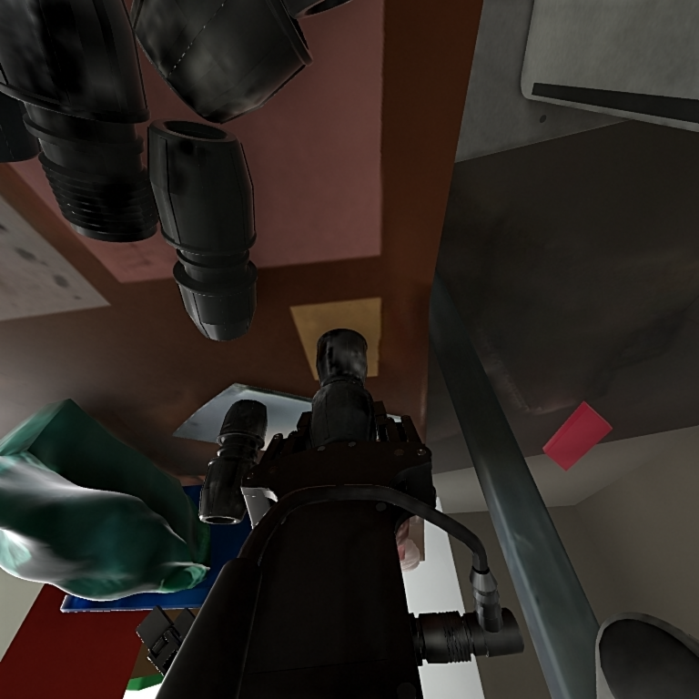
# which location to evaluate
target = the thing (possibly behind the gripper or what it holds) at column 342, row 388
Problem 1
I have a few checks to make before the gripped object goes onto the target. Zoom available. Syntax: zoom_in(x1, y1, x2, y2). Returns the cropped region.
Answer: zoom_in(270, 320, 420, 470)
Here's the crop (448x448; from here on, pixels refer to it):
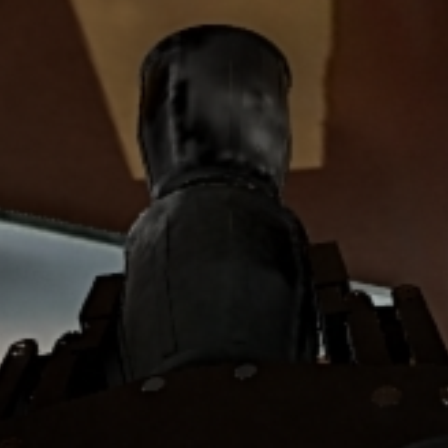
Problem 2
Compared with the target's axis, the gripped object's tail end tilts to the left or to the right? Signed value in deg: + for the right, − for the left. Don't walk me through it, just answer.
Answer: +1
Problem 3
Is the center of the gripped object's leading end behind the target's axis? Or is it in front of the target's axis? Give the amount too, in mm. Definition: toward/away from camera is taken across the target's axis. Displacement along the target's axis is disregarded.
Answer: 4.2 mm in front
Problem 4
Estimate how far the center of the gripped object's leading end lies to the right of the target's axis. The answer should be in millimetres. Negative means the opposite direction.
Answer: +0.6
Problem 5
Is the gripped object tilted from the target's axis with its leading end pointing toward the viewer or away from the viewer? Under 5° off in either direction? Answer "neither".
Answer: away
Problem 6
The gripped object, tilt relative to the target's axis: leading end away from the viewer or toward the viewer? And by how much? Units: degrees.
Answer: 18° away
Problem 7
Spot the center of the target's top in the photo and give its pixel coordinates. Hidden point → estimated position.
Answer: [215, 203]
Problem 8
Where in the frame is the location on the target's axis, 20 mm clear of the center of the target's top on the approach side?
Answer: [216, 269]
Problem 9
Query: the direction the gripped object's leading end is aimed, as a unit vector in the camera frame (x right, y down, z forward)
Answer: [-0.04, -0.48, 0.88]
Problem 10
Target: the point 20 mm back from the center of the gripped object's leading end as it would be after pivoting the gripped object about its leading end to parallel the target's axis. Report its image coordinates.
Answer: [218, 334]
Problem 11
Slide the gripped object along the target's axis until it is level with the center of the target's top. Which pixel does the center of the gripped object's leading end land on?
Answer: [217, 194]
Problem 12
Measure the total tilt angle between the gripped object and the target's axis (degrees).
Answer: 18
